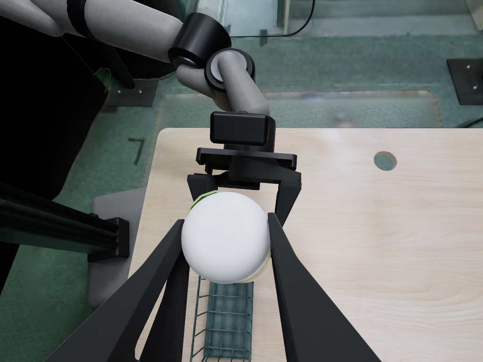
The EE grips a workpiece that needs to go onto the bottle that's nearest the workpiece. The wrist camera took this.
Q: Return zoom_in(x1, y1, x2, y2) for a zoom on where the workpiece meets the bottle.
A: zoom_in(130, 160, 310, 340)
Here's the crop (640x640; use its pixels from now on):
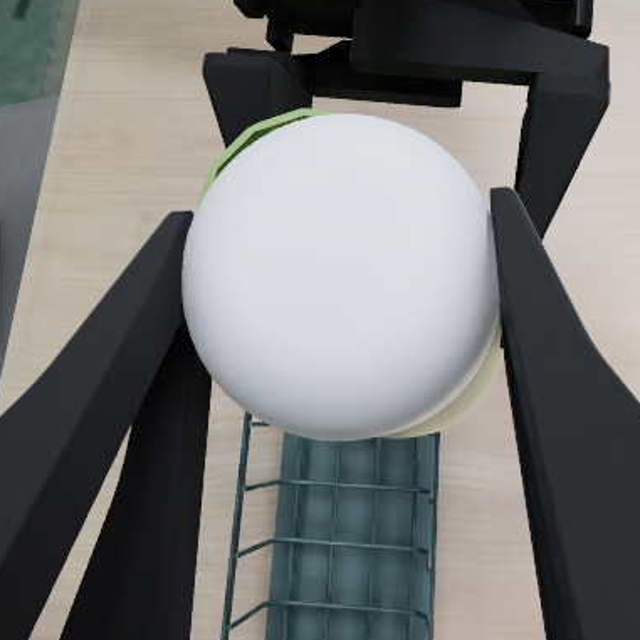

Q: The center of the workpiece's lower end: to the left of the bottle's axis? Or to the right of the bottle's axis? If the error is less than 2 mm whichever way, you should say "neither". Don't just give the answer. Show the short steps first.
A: Lower end at (360, 287), bottle at (304, 213)
Gap along the axis ≈ 5.1 mm
Pushed straight on, it lands at (364, 291)
Its miss has a component of 62.6 px to the right
Scale that way ≈ 6.05 px/mm
Offset = 62.6 / 6.05 = 10.3 mm
So: right

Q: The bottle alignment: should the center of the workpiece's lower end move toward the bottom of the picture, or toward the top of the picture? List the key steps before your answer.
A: Lower end at (360, 287), bottle at (304, 213)
Gap along the axis ≈ 5.1 mm
Pushed straight on, it lands at (364, 291)
Its miss has a component of 79.0 px toward the bottom of the picture
Scale that way ≈ 6.12 px/mm
Offset = 79.0 / 6.12 = 12.9 mm
So: up

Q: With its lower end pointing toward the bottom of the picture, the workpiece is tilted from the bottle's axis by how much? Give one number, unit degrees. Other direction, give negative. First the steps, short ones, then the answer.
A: Lower end at (360, 287)
30 mm back along its center line: (328, 256)
If it were straight, that would be at (329, 253)
The difference has a component of 3.0 px toward the bottom of the picture
At about 8.1 px/mm, that's 3.0 / 8.1 = 0.4 mm
Its rear end leans asin(0.4 / 30) = 1° that way, so its lower end points toward the top of the picture
So: -1
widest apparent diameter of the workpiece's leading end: 286 px
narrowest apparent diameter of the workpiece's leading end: 275 px
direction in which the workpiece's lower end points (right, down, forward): [0.09, 0.35, 0.93]
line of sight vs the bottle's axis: 17 degrees
